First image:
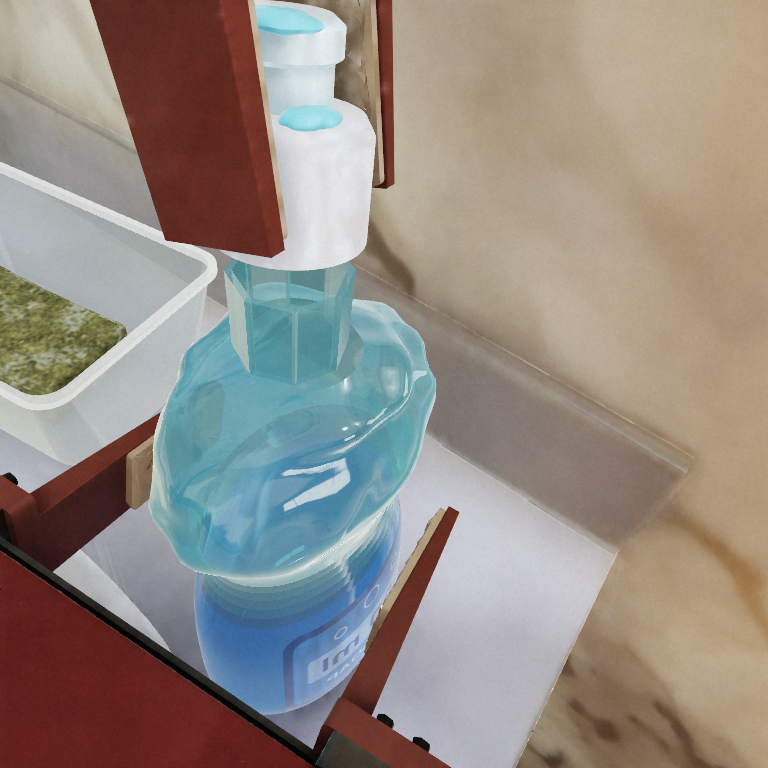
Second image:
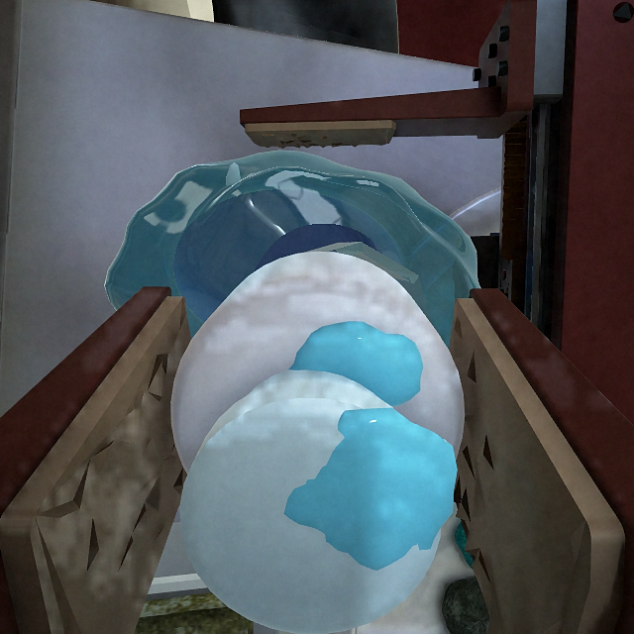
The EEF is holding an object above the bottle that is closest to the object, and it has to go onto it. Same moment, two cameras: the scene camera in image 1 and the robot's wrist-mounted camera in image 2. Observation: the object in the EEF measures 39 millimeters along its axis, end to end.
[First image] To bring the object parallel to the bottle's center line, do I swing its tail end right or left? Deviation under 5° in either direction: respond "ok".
ok
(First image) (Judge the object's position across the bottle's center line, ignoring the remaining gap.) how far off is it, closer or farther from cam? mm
farther, 6.4 mm
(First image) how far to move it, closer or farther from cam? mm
closer, 6.4 mm
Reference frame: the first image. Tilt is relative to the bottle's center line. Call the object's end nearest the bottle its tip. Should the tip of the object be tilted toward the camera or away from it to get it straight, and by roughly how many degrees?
Away from the camera, 10.0°
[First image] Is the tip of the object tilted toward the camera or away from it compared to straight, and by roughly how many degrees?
Toward the camera, 10.0°
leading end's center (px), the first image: (289, 232)
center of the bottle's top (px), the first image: (291, 269)
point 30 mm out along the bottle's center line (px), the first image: (291, 120)
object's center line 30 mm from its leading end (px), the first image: (291, 66)
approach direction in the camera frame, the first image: [-0.12, 0.65, 0.75]
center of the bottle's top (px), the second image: (350, 330)
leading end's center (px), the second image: (319, 363)
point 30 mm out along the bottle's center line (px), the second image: (410, 377)
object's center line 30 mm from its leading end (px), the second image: (314, 464)
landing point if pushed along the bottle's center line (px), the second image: (316, 357)
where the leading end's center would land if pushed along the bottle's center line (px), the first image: (289, 249)
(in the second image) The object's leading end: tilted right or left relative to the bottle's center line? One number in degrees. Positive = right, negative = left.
8.6
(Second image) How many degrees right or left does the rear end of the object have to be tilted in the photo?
8.6° right.
